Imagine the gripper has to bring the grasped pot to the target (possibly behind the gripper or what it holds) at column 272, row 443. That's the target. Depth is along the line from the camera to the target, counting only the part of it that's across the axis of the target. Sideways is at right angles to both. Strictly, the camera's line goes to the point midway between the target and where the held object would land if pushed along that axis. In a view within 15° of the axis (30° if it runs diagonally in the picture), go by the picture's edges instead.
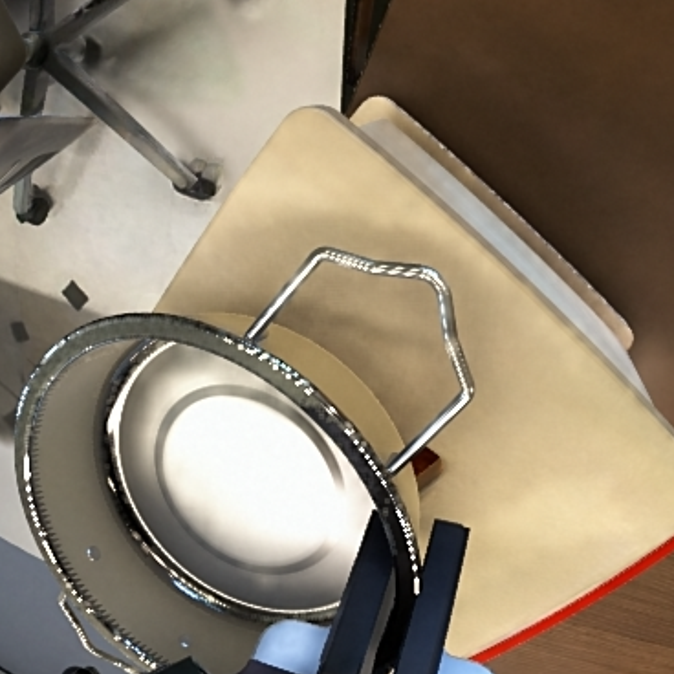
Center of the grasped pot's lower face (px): (244, 485)
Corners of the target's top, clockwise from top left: (303, 89), (616, 372), (265, 626), (57, 475)
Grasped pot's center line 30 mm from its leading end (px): (183, 549)
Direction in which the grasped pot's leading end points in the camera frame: [0.25, -0.22, 0.94]
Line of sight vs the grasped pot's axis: 39°
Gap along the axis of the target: 13 mm
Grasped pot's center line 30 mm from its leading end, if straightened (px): (198, 572)
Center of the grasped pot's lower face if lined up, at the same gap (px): (255, 474)
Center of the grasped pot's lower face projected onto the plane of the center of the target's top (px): (261, 454)
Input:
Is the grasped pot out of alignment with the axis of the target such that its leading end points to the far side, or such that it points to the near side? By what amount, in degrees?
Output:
Far side, 8°
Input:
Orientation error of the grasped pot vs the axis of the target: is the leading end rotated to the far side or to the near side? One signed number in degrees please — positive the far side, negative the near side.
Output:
8
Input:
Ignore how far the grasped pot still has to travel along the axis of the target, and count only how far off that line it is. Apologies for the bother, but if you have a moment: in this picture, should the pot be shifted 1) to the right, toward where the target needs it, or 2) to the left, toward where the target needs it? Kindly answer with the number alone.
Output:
1
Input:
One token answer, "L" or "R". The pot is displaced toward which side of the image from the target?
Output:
L
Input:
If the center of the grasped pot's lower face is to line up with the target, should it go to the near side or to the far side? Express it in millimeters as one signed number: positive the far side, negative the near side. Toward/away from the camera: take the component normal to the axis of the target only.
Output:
-5
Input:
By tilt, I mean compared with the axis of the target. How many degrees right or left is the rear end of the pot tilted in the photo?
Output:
10° left.
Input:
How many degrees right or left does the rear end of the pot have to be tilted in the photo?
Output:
10° right.
